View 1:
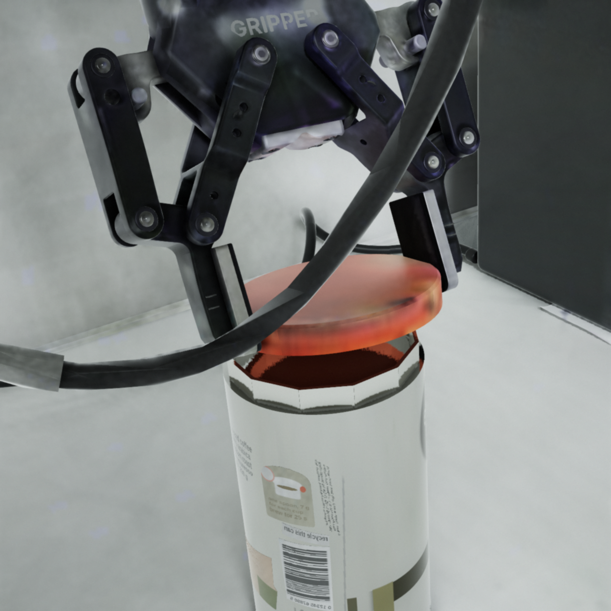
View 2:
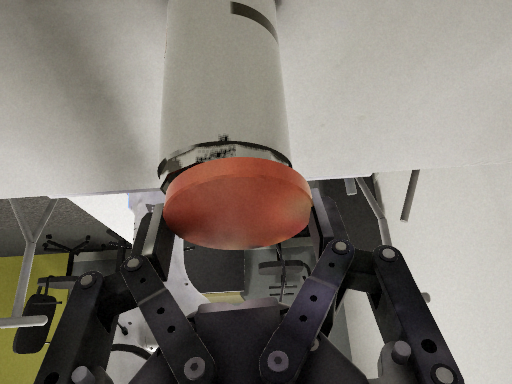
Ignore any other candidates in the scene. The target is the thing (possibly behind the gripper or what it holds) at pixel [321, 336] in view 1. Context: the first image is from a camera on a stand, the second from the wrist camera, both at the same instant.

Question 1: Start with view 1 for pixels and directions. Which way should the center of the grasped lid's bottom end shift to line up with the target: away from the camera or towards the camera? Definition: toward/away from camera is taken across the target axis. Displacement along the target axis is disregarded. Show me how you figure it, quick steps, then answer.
View 1: leading end at (335, 314), target at (321, 336)
View 2: leading end at (239, 202), target at (226, 190)
Let g be the gap along the axis, d the offset away from view 1's camera, and s the offset to the right in view 1
s ≈ 5.7 mm
In view 1 it looks 7.6 mm out along the axis: 0.87 g + 0.49 d = 7.6
In view 2 it looks 6.5 mm out along the axis: 0.92 g - 0.37 d + 0.16 s = 6.5
Solving: g = 7.2 mm, d = 2.8 mm
So: towards
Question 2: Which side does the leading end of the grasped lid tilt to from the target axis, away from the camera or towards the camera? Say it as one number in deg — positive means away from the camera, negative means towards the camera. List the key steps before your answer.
If it were straight, the grasped lid would be seen about 62° from end-on
It's seen about 71° from end-on
Its tail end leans 71 - 62 = 9° away from the camera, so its leading end points towards the camera
So: -9
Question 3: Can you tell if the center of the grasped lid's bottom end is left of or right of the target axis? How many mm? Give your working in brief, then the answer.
Leading end at (335, 314), target at (321, 336)
Gap along the axis ≈ 7.2 mm
Pushed straight on, it lands at (336, 331)
Its miss has a component of 16.0 px right
Scale that way ≈ 2.8 px/mm
Offset = 16.0 / 2.8 = 5.7 mm
So: right, 5.7 mm
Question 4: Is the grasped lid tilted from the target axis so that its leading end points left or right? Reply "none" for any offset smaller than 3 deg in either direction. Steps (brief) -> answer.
Leading end at (335, 314)
10 mm back along its center line: (331, 287)
If it were straight, that would be at (333, 289)
The difference has a component of 2.2 px left
At about 2.85 px/mm, that's 2.2 / 2.85 = 0.8 mm
Its tail end leans asin(0.8 / 10) = 5° that way, so its leading end points right
So: right
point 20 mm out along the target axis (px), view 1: (317, 286)
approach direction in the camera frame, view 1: [0.08, 0.88, 0.46]
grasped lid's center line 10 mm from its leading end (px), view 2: (239, 219)
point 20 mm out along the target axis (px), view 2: (227, 226)
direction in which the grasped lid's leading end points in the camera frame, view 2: [-0.06, -0.83, 0.55]
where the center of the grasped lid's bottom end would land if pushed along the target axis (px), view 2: (238, 189)
